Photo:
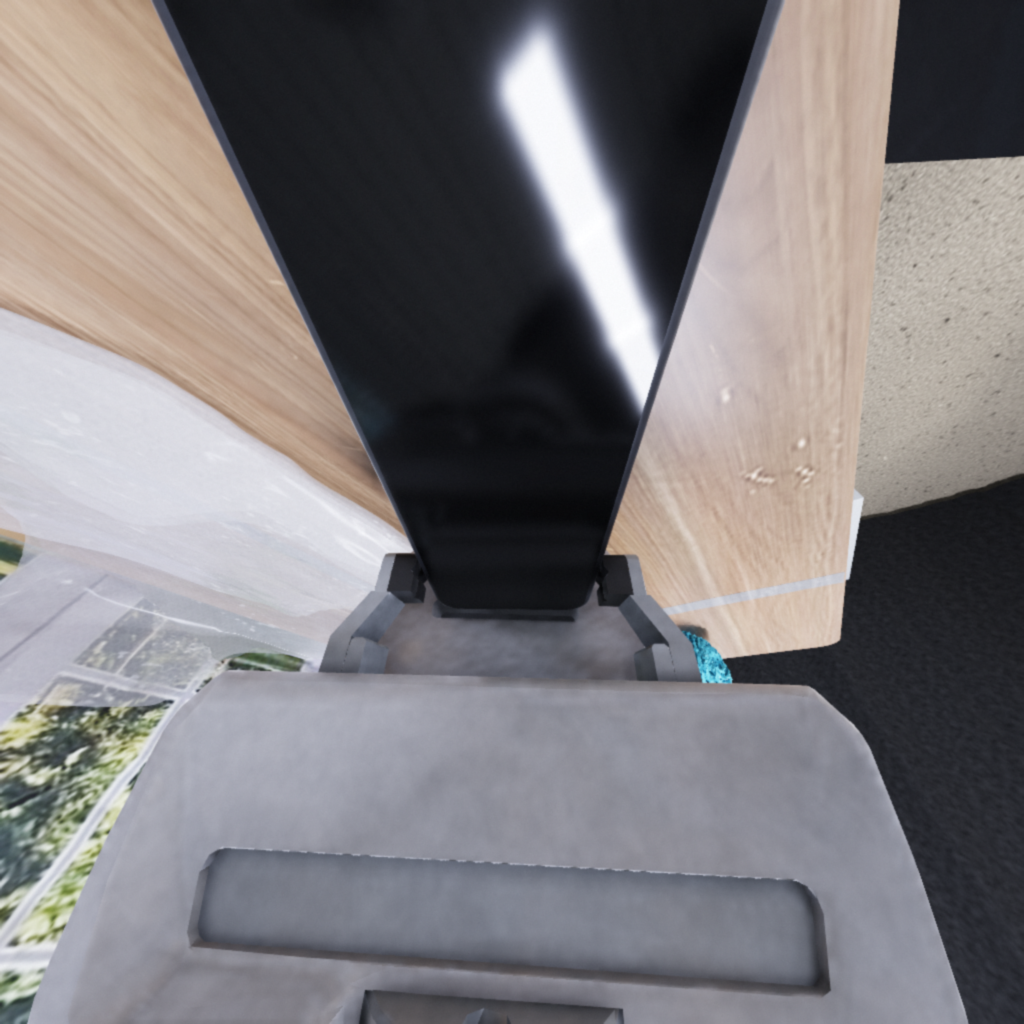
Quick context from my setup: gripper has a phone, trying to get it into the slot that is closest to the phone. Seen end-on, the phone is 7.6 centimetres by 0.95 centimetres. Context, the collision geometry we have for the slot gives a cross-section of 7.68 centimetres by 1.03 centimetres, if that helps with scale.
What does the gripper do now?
Move the phone 5.1 mm left and 2.1 mm toward the camera. Then guide it straight in.

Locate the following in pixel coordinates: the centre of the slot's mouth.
(504, 610)

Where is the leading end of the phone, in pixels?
(512, 603)

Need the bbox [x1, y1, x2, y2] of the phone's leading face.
[452, 595, 573, 611]

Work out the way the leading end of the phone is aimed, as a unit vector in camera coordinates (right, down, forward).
[0.04, 0.68, 0.74]

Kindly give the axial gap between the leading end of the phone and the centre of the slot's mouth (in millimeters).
2.0

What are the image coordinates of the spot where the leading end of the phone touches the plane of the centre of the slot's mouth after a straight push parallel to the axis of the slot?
(513, 604)

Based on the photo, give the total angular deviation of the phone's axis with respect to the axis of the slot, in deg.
1
